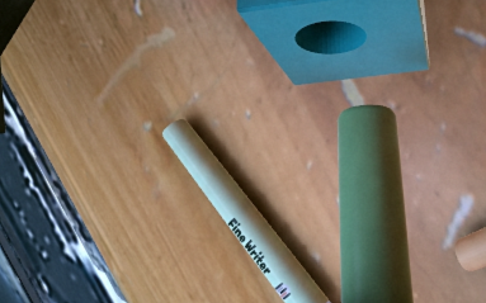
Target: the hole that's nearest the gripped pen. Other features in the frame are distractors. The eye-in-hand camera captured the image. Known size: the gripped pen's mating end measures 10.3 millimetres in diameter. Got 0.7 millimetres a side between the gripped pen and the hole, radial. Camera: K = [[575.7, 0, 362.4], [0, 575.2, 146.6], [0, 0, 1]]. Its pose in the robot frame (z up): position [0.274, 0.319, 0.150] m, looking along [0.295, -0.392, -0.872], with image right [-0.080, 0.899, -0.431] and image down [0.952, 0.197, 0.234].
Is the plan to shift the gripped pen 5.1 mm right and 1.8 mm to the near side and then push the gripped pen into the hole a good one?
No. That move goes the wrong way. Shift the gripped pen 5.1 mm left and 1.8 mm to the near side. Then slide it straight in.
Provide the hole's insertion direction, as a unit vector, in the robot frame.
[-0.83, -0.35, -0.44]
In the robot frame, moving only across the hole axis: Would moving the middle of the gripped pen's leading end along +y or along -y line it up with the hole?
-y
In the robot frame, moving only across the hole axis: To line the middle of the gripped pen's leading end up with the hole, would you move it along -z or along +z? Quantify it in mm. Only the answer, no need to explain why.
+z, 3.7 mm
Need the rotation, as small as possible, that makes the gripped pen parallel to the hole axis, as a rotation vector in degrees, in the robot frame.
[0, 1, 0]
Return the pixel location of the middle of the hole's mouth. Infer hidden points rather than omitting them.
x=330, y=38
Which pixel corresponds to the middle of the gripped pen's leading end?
x=366, y=113
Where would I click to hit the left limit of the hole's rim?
x=294, y=40
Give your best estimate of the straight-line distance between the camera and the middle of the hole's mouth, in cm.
9.5 cm
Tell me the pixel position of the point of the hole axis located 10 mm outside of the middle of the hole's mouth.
x=333, y=96
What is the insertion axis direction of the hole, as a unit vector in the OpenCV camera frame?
[-0.05, -0.96, 0.28]
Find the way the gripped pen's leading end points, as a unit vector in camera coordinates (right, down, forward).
[-0.05, -0.95, 0.30]
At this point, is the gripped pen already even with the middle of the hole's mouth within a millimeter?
No
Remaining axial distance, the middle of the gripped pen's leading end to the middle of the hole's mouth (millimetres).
12.4 mm
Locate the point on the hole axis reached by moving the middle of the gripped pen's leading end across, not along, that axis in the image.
x=333, y=110
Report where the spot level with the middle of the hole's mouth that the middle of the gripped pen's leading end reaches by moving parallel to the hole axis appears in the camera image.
x=362, y=42
